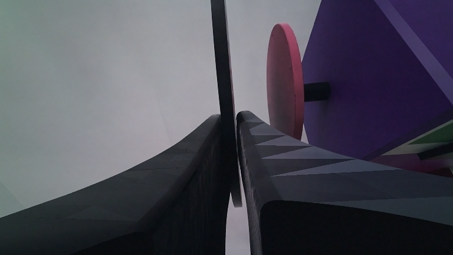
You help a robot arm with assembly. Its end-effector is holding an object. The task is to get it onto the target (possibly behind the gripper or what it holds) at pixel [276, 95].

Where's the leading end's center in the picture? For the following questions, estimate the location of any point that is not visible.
[233, 91]

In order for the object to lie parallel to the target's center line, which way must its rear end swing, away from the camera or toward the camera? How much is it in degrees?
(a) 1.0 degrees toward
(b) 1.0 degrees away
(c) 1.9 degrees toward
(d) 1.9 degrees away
d

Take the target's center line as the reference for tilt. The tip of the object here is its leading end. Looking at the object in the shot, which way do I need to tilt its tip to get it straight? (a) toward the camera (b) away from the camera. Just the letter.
a

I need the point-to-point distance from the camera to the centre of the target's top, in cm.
12.5 cm

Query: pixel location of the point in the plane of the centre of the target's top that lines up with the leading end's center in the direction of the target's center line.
[274, 87]

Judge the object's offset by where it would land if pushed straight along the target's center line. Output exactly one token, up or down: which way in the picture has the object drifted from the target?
up

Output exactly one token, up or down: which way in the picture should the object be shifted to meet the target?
down

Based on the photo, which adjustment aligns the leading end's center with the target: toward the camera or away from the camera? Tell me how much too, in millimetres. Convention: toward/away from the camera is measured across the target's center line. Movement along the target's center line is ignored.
Can't tell exactly from this view: probably between 15.0 mm toward and 1.0 mm toward. A closer look or another angle would help.
